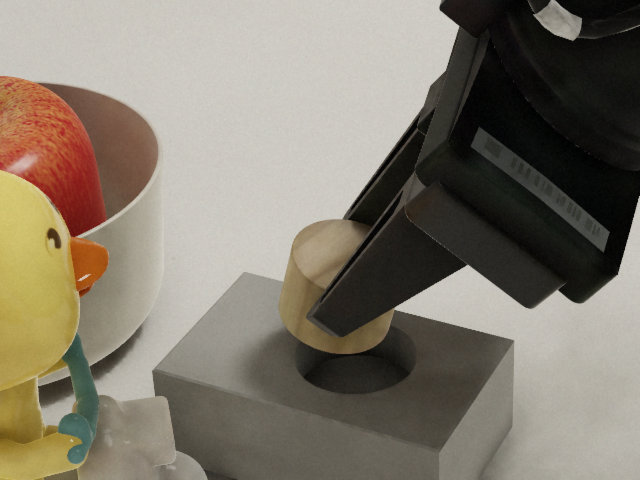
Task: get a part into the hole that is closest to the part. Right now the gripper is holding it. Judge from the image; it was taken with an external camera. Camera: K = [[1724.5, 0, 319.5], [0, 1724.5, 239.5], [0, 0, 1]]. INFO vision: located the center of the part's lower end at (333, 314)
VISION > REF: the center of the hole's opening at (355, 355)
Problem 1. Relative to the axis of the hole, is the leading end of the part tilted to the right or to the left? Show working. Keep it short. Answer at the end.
Leading end at (333, 314)
20 mm back along its center line: (348, 260)
If it were straight, that would be at (331, 254)
The difference has a component of 16.7 px to the right
At about 3.72 px/mm, that's 16.7 / 3.72 = 4.5 mm
Its top leans asin(4.5 / 20) = 13° that way, so its leading end points to the left
Answer: Left

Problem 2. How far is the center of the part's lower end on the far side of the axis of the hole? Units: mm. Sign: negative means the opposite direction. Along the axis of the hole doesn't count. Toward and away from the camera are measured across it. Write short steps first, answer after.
Leading end at (333, 314), hole at (355, 355)
Gap along the axis ≈ 11.9 mm
Pushed straight in, it lands at (335, 348)
Its miss has a component of 7.7 px further from the camera
Scale that way ≈ 2.16 px/mm
Offset = 7.7 / 2.16 = 3.6 mm
Answer: 3.6

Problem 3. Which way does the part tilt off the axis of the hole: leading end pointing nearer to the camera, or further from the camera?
Further

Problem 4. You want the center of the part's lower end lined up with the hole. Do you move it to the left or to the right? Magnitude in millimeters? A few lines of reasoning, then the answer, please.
Leading end at (333, 314), hole at (355, 355)
Gap along the axis ≈ 11.9 mm
Pushed straight in, it lands at (335, 348)
Its miss has a component of 19.9 px to the left
Scale that way ≈ 3.58 px/mm
Offset = 19.9 / 3.58 = 5.6 mm
Answer: Right, 5.6 mm
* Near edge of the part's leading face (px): (333, 354)
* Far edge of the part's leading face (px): (334, 276)
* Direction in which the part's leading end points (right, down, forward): [-0.19, 0.74, 0.64]
